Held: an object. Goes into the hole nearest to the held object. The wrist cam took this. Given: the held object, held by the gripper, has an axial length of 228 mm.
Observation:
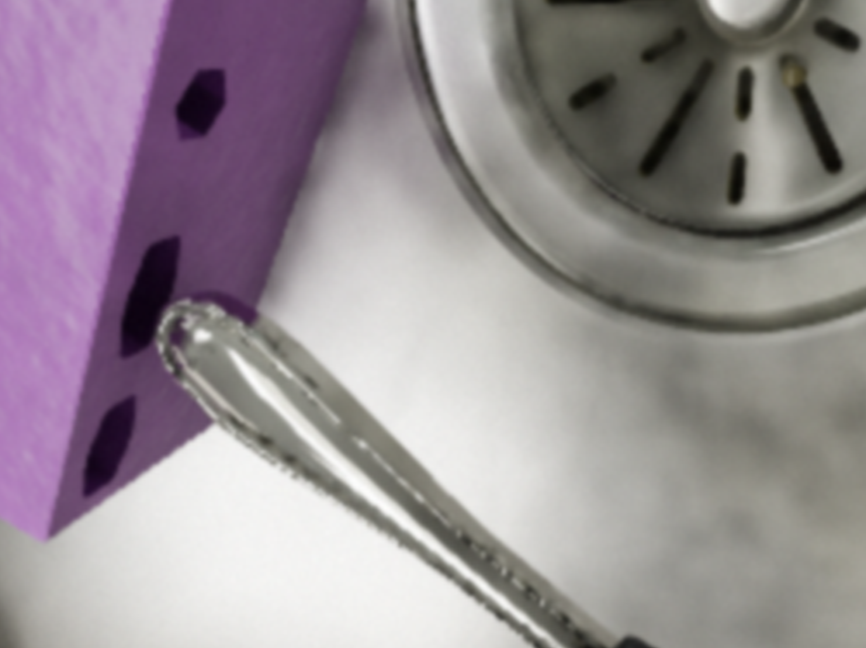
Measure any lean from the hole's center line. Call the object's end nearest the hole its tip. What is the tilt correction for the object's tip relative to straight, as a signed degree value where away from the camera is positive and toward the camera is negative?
-4.3°
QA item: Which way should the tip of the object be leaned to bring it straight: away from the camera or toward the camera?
The tip should be leaned 4.3° toward the camera.
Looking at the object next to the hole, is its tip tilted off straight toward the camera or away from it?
Its tip is tilted off away from the camera.
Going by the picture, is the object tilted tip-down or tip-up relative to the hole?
tip-up
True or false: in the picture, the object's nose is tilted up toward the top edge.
True
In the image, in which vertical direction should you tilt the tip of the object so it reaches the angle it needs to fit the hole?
Down
